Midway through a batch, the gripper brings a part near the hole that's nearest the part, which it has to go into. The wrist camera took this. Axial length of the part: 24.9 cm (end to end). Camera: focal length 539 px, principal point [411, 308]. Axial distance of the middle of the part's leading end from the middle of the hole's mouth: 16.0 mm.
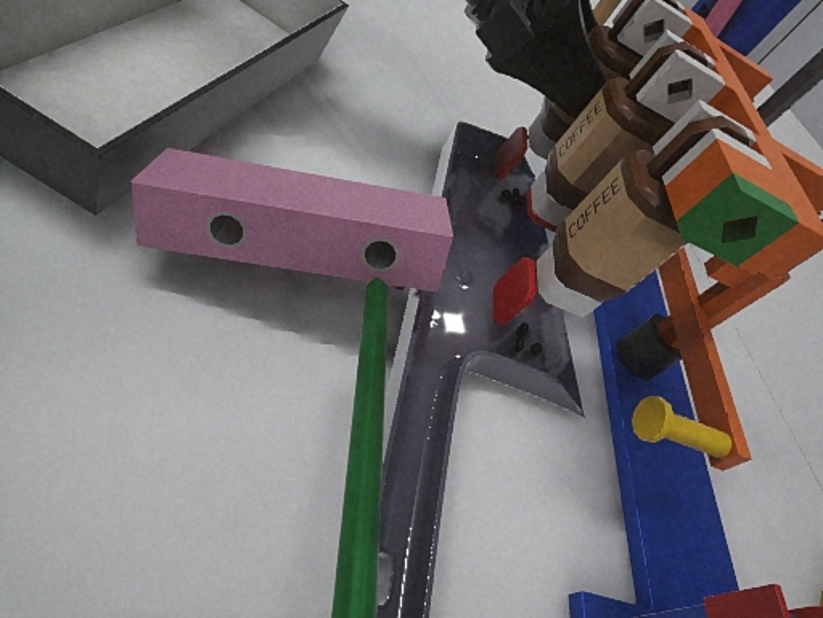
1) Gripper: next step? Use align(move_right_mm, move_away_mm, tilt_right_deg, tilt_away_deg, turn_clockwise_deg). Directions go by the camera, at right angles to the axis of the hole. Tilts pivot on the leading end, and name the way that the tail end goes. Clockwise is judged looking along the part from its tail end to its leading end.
align(0.6, -3.0, 1, 1, 0)
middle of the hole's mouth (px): [380, 255]
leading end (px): [377, 280]
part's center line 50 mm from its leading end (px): [372, 355]
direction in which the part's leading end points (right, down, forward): [-0.02, -0.55, 0.84]
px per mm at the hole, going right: 2.3
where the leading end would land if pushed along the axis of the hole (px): [378, 261]
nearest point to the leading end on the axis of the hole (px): [379, 273]
